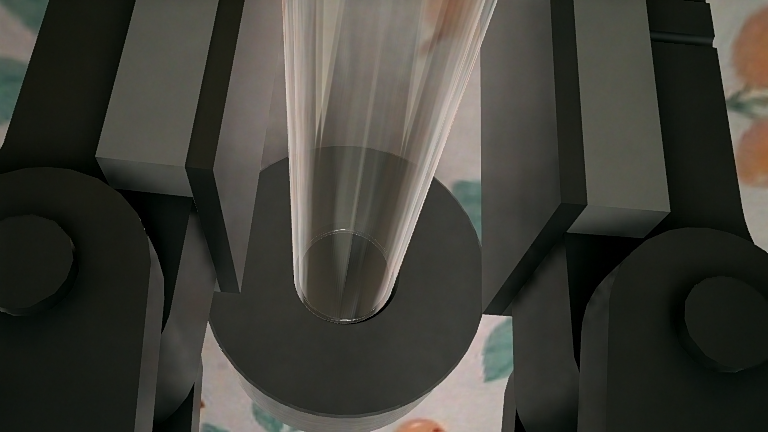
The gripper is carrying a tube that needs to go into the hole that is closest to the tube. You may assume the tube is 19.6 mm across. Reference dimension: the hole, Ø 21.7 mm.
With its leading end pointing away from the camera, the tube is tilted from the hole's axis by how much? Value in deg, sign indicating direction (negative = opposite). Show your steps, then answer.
If it were straight, the tube would be seen about 17° from end-on
It's seen about 18° from end-on
Its rear end leans 18 - 17 = 1° away from the camera, so its leading end points toward the camera
Answer: -1
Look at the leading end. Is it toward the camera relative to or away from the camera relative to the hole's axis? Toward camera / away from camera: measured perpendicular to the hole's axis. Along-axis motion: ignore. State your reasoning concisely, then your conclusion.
Leading end at (344, 275), hole at (346, 271)
Gap along the axis ≈ 4.3 mm
Pushed straight in, it lands at (343, 281)
Its miss has a component of 10.0 px toward the camera
Scale that way ≈ 4.75 px/mm
Offset = 10.0 / 4.75 = 2.1 mm
Answer: toward
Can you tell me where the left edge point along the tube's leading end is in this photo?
(294, 267)
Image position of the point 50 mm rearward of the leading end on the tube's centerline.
(360, 166)
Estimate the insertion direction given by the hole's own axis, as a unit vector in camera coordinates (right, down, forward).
[-0.09, 0.35, 0.93]
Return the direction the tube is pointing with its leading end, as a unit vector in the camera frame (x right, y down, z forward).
[-0.09, 0.37, 0.92]
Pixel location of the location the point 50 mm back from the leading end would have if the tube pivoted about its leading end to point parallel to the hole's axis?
(361, 171)
